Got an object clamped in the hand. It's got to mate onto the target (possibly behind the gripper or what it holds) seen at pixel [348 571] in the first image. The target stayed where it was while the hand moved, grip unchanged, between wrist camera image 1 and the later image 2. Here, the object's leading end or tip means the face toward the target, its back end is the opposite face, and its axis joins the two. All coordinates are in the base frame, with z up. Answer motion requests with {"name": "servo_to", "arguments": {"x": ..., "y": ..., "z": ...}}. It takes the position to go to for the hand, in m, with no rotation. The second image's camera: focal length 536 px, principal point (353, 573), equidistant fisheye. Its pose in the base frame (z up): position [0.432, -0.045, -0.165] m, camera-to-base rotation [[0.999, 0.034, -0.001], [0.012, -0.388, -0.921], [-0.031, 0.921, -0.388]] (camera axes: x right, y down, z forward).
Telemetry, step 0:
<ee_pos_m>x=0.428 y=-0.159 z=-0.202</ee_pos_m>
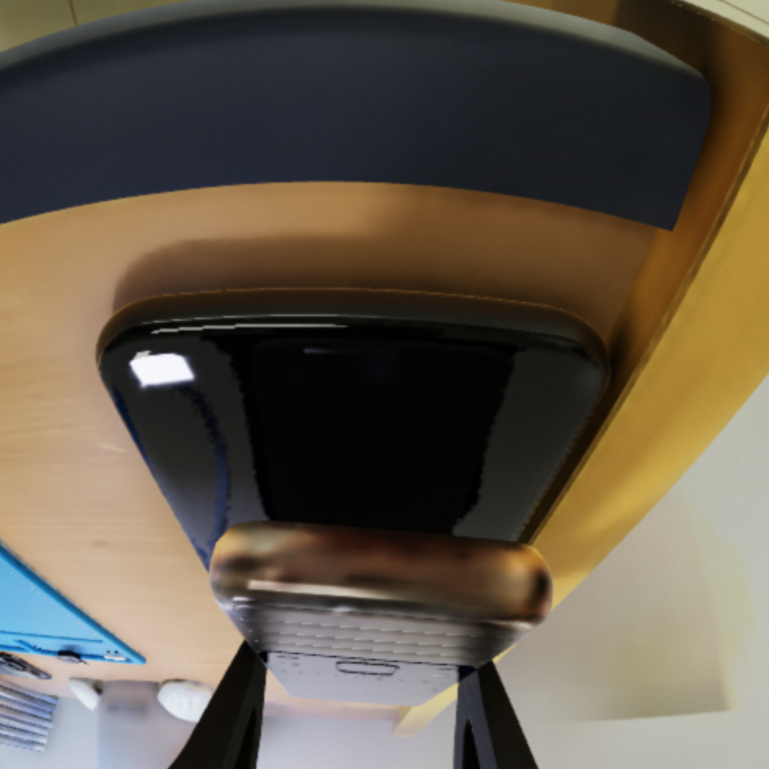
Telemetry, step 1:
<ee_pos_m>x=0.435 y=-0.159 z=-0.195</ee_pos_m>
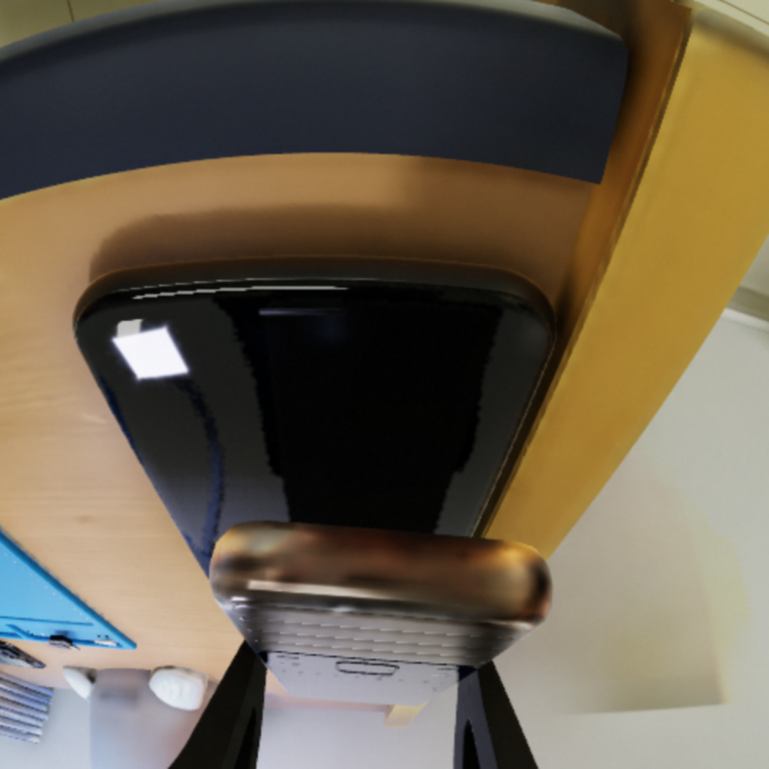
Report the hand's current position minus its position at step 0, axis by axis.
x=0.007 y=0.000 z=0.007

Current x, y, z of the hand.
x=0.435 y=-0.159 z=-0.195

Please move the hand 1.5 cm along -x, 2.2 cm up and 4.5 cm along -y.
{"name": "servo_to", "arguments": {"x": 0.420, "y": -0.204, "z": -0.173}}
